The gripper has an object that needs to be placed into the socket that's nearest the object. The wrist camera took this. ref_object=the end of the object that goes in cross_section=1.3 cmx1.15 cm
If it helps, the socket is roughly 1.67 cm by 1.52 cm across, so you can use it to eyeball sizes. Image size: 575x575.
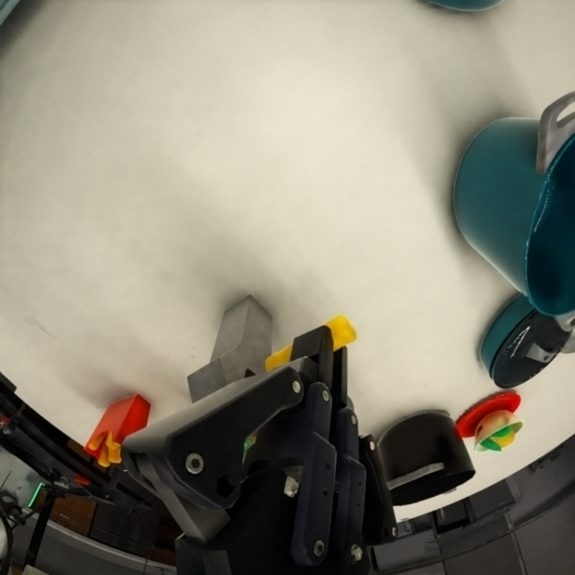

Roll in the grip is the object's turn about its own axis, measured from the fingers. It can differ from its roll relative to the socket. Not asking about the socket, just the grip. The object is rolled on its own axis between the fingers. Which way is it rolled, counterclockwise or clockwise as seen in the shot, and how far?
Counterclockwise, 18.2°

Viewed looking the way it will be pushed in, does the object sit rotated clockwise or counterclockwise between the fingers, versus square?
counterclockwise

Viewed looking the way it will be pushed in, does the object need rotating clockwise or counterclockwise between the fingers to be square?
clockwise

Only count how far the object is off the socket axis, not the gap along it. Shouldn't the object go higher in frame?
No

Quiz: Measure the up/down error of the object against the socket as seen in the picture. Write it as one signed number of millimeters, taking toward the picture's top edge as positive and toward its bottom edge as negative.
+2 mm

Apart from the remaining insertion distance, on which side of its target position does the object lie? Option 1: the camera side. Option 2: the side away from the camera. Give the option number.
2

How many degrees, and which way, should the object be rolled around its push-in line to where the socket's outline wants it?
17.0° clockwise.

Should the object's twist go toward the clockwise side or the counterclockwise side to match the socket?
clockwise

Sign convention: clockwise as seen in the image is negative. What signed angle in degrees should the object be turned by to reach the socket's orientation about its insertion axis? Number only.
-17.0
